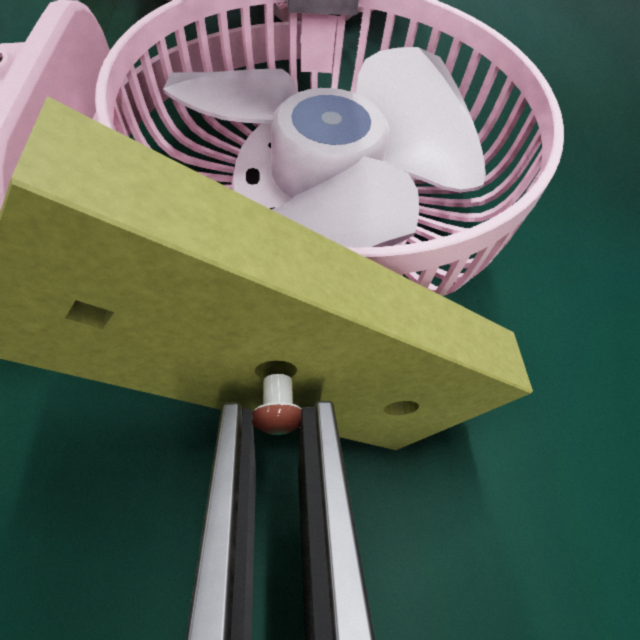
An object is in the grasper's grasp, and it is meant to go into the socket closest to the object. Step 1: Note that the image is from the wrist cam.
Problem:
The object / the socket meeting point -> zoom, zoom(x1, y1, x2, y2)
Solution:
zoom(230, 320, 360, 450)
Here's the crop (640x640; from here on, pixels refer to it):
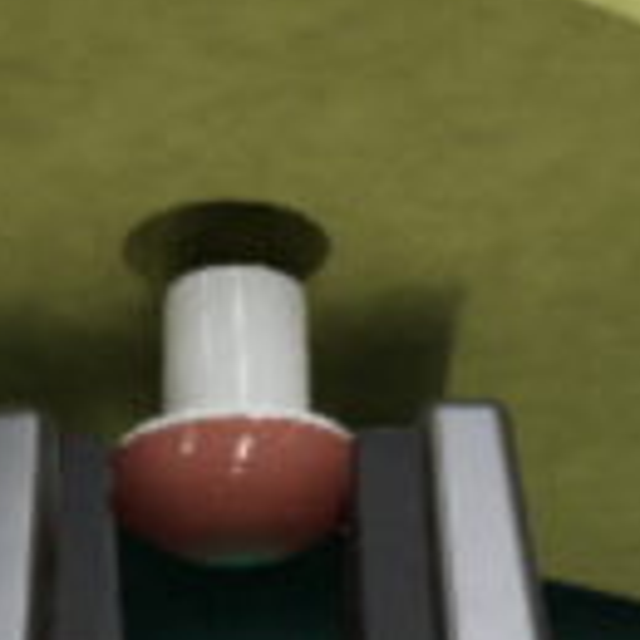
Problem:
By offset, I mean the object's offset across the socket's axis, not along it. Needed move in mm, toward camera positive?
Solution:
1.5 mm
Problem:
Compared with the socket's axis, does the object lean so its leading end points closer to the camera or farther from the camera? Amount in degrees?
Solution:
0 deg
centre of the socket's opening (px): [226, 250]
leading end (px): [235, 298]
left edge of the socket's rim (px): [120, 252]
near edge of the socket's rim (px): [225, 199]
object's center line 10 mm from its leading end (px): [237, 492]
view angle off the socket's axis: 62 deg
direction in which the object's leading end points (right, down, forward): [-0.06, -0.83, 0.56]
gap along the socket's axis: 1.8 mm
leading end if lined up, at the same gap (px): [226, 284]
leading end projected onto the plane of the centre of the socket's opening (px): [235, 265]
